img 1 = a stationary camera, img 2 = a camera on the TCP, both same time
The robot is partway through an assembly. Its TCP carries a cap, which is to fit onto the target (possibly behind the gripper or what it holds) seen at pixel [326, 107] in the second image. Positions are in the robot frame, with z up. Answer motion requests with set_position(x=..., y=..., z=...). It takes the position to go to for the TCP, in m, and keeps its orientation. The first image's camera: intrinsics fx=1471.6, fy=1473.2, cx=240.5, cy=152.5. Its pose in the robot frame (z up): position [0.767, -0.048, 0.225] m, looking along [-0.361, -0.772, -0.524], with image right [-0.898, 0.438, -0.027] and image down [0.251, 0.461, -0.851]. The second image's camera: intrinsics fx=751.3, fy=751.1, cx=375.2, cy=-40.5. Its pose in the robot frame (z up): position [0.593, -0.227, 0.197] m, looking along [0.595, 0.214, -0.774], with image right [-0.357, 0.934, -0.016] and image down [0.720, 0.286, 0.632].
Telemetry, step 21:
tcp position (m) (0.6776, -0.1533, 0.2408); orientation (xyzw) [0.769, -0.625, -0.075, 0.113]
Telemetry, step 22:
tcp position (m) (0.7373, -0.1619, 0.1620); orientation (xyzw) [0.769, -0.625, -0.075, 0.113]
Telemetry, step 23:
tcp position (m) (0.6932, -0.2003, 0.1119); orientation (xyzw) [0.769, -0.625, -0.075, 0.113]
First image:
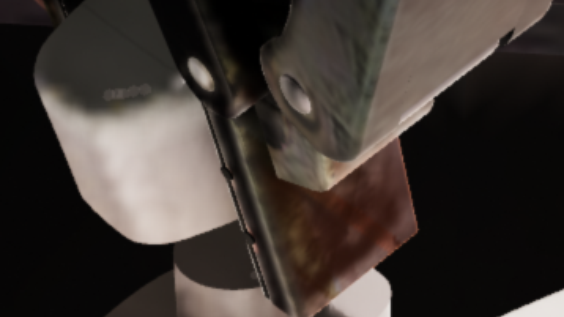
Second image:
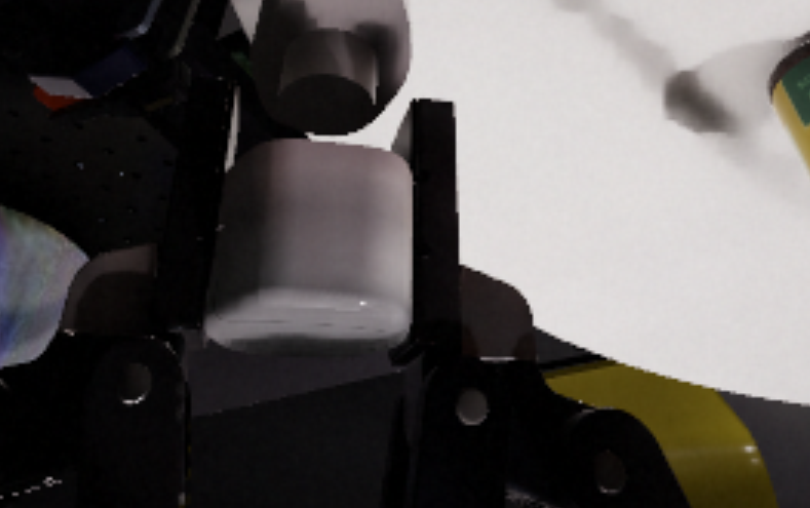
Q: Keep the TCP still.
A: set_position(x=0.6932, y=-0.2003, z=0.1119)
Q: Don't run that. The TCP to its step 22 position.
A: set_position(x=0.7373, y=-0.1619, z=0.1620)
